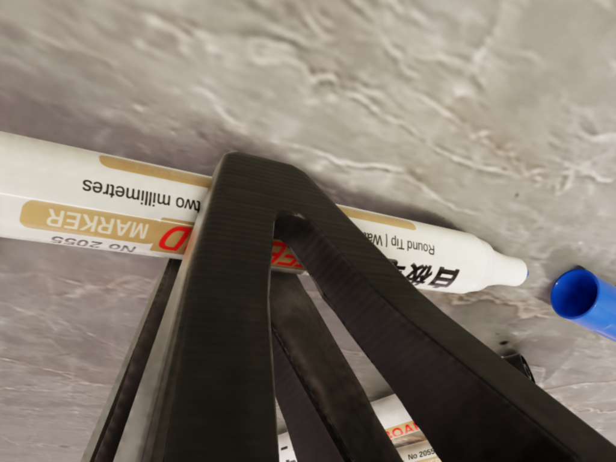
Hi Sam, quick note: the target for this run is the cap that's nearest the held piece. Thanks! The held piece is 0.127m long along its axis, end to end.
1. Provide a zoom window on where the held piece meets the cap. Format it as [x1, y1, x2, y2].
[406, 160, 616, 370]
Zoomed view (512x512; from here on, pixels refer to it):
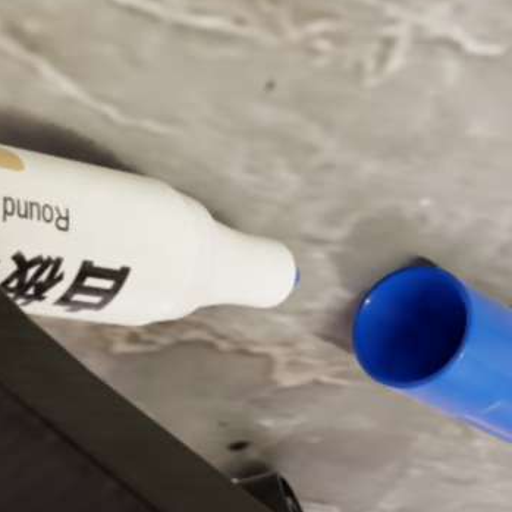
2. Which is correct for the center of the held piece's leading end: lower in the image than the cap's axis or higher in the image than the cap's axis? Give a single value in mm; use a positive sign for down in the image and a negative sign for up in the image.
1.0
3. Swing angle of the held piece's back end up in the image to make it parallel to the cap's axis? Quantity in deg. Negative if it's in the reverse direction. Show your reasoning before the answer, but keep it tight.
Leading end at [296, 278]
30 mm back along its center line: [88, 243]
If it were straight, that would be at [84, 170]
The difference has a component of 61.9 px down in the image
At about 11.16 px/mm, that's 61.9 / 11.16 = 5.5 mm
Its back end leans asin(5.5 / 30) = 11° that way, so its leading end points up in the image
Final answer: 11
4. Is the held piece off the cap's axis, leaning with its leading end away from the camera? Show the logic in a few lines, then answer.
Leading end at [296, 278]
30 mm back along its center line: [88, 243]
If it were straight, that would be at [84, 170]
The difference has a component of 30.6 px toward the camera
At about 7.23 px/mm, that's 30.6 / 7.23 = 4.2 mm
Its back end leans asin(4.2 / 30) = 8° that way, so its leading end points away from the camera
Final answer: Yes
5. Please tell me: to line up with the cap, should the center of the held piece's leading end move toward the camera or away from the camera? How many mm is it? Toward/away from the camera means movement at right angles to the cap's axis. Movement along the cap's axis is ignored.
1.8 mm away
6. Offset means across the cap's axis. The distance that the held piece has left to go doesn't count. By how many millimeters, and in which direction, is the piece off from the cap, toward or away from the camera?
1.8 mm toward the camera
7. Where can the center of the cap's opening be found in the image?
[409, 325]
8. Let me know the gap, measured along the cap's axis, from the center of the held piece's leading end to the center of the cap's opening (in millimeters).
20.3
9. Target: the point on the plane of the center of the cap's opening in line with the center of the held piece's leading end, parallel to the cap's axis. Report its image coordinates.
[417, 340]
